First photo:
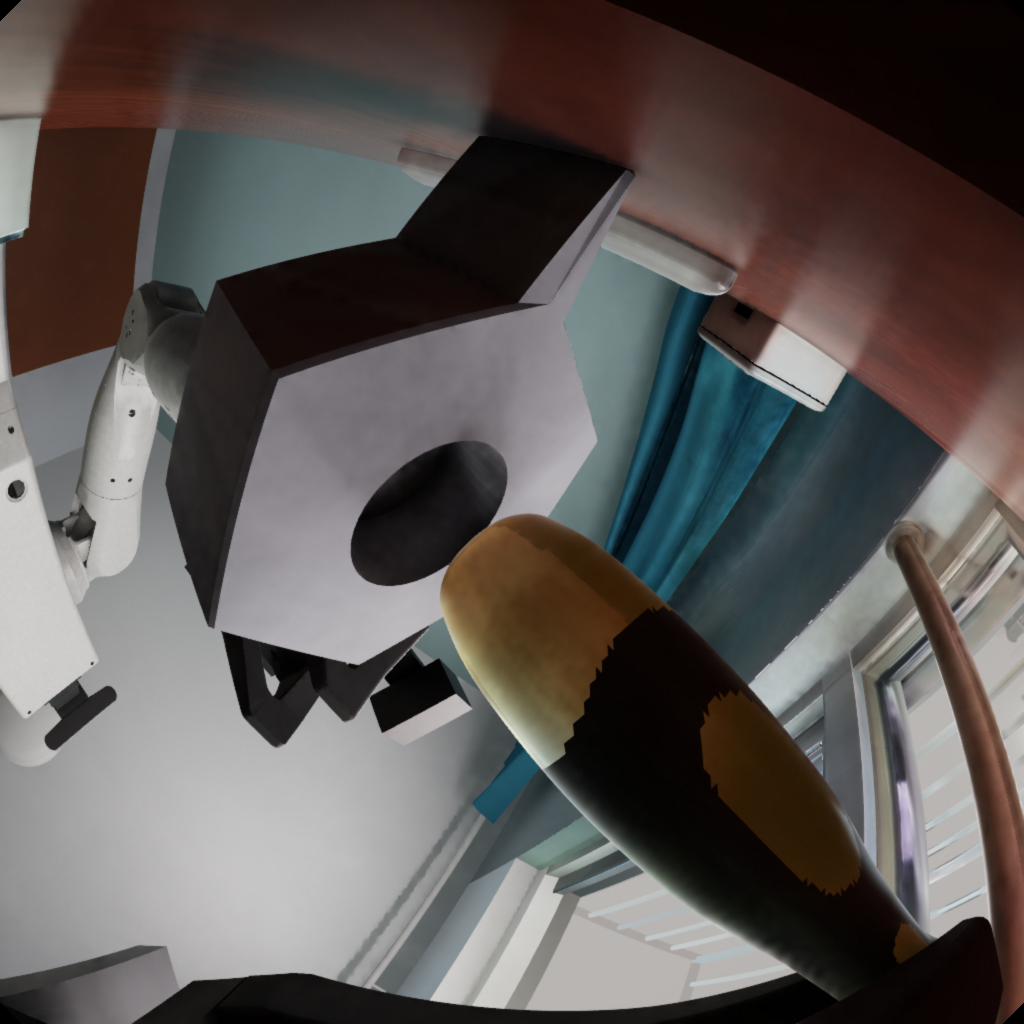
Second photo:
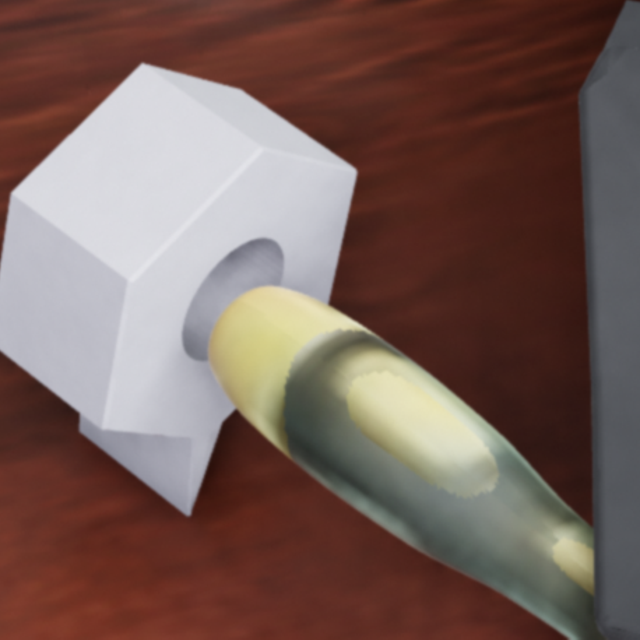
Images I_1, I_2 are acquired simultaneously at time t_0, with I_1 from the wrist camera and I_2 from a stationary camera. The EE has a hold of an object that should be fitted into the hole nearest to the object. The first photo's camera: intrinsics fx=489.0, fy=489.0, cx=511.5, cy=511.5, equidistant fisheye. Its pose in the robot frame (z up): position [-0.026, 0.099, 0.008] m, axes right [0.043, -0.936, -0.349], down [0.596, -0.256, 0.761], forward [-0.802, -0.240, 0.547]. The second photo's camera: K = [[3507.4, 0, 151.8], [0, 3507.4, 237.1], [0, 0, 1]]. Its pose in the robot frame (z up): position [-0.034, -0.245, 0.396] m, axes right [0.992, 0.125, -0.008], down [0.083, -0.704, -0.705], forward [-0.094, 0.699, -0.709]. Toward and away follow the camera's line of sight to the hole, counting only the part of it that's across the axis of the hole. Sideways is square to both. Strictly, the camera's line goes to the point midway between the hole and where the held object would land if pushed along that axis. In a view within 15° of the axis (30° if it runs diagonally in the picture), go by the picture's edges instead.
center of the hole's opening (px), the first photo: (434, 519)
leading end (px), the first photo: (480, 548)
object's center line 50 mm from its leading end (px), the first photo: (789, 874)
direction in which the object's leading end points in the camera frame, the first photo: [-0.64, -0.67, 0.38]
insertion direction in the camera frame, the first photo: [-0.62, -0.62, 0.47]
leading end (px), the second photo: (236, 323)
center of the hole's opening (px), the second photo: (233, 299)
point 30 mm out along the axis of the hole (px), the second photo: (389, 413)
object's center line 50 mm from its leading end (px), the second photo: (487, 514)
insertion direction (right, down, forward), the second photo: [-0.69, -0.51, 0.51]
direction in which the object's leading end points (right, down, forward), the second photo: [-0.64, -0.49, 0.60]
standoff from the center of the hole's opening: 4.4 mm
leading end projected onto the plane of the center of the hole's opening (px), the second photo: (214, 306)
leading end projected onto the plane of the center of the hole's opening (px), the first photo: (457, 522)

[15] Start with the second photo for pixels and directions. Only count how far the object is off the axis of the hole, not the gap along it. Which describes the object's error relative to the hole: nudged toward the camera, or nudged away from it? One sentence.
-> It's nudged toward the camera.

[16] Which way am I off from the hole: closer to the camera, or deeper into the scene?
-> Closer to the camera.

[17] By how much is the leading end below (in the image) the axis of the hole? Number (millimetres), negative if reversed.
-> 2.4

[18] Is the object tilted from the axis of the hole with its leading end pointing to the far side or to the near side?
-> far side

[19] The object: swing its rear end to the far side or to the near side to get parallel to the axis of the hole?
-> far side
